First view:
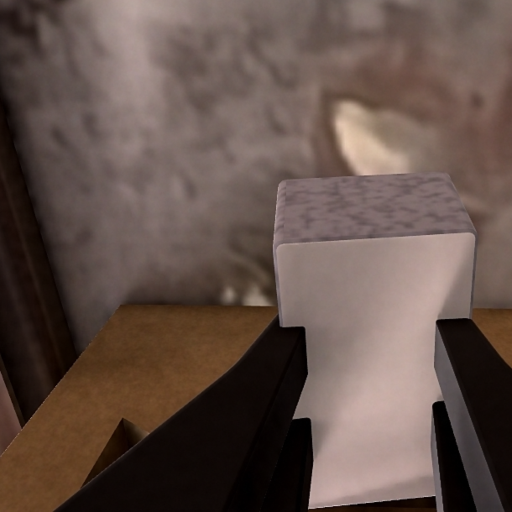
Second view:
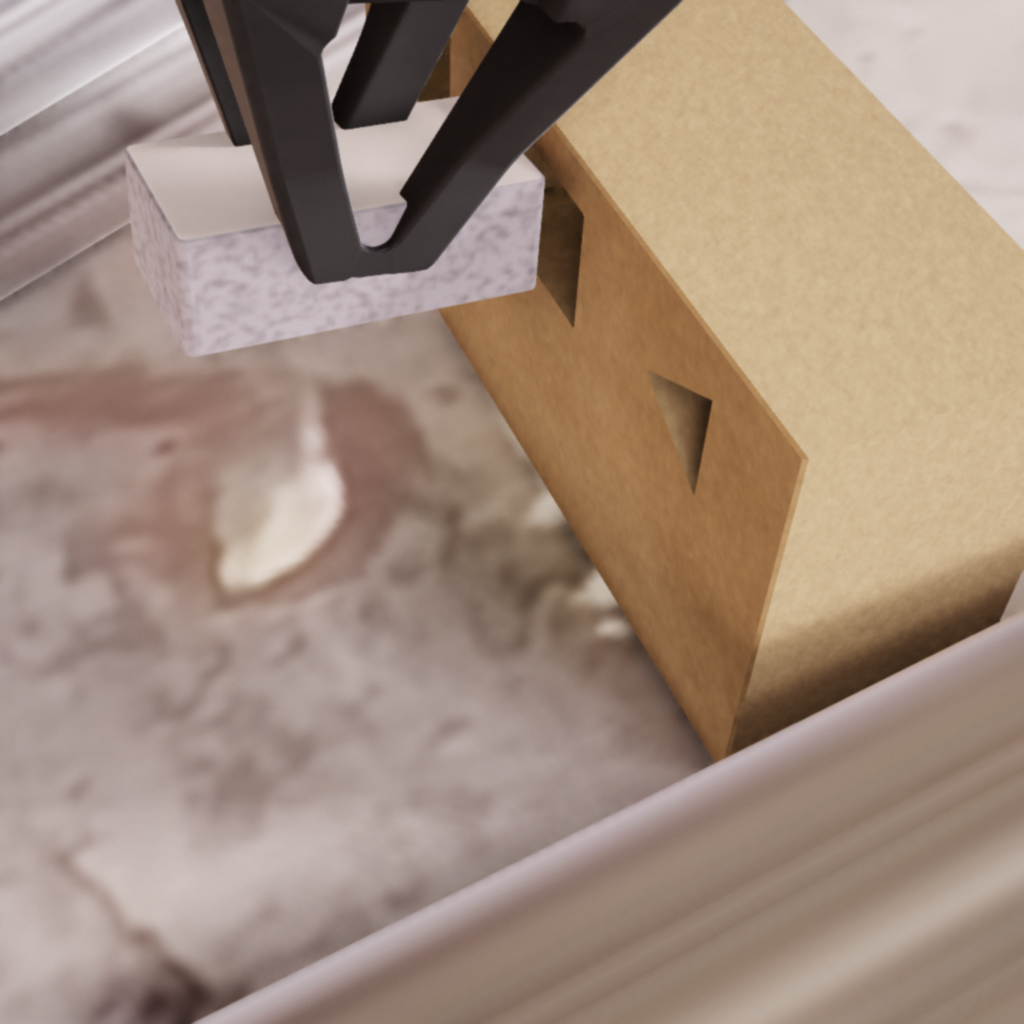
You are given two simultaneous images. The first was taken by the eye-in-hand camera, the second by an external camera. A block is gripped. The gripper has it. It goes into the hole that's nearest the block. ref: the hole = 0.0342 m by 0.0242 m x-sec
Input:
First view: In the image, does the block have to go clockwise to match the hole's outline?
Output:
Yes.
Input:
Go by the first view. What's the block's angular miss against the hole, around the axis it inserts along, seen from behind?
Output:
8 degrees counterclockwise
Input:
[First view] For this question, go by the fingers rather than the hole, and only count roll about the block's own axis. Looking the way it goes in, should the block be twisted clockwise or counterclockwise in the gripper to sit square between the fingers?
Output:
It should be twisted clockwise in the gripper.
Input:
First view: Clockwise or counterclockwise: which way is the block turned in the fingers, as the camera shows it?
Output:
counterclockwise
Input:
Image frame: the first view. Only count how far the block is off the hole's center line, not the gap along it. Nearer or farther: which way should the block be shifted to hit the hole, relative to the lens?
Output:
Farther
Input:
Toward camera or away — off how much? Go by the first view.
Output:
5 mm toward the camera.
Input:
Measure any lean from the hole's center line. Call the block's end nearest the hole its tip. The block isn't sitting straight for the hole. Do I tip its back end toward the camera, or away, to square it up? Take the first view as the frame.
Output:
Away
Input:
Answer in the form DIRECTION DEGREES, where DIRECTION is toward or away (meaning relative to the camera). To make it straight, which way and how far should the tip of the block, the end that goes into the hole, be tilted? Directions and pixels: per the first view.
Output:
toward 6
